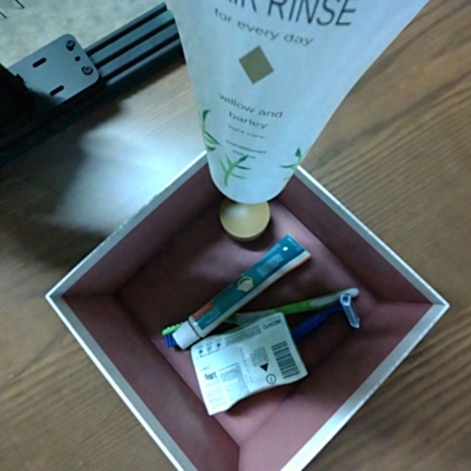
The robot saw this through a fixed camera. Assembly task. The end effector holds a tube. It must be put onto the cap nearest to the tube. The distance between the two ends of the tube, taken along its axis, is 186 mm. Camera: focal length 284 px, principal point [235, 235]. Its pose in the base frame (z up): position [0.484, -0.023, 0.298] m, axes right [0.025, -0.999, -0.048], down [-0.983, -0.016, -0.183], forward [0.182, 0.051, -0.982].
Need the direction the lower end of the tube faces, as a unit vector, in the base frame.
[-0.03, 0.07, -1.00]

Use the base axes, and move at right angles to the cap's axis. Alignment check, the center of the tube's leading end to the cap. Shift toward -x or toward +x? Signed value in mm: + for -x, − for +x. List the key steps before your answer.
Move to the right ≈ -4.9 mm, along [0.04, -1.00, 0.00]
Move away from the viewer ≈ -3.6 mm, along [1.00, 0.04, 0.00]
x: -4.9 × 0.04 + -3.6 × 1.0 = -3.8 mm
Final answer: 3.8

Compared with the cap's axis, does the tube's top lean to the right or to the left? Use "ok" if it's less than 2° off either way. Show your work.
Lower end at [250, 166]
50 mm back along its center line: [258, 114]
If it were straight, that would be at [250, 117]
The difference has a component of 8.0 px to the right
At about 2.29 px/mm, that's 8.0 / 2.29 = 3.5 mm
Its top leans asin(3.5 / 50) = 4° that way, so its lower end points to the left
Final answer: right

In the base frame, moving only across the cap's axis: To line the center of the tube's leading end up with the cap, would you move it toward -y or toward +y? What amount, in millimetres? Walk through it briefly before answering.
Move to the right ≈ -4.9 mm, along [0.04, -1.00, 0.00]
Move away from the viewer ≈ -3.6 mm, along [1.00, 0.04, 0.00]
y: -4.9 × -1.0 + -3.6 × 0.04 = 4.8 mm
Final answer: +y, 4.8 mm

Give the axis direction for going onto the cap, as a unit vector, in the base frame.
[0.00, 0.00, -1.00]

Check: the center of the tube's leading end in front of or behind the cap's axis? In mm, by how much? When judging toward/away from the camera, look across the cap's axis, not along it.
behind, 3.6 mm

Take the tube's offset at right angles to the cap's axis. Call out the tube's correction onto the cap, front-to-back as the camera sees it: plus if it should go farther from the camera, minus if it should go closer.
-3.6 mm
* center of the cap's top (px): [244, 212]
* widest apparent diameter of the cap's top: 51 px
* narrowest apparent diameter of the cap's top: 49 px
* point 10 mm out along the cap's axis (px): [244, 209]
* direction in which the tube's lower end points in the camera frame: [-0.02, 0.21, 0.98]

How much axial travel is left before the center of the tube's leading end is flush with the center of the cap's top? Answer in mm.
Hard to tell from this far: probably 78 to 105 mm. A closer look would settle it.
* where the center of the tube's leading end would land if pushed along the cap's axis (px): [249, 208]
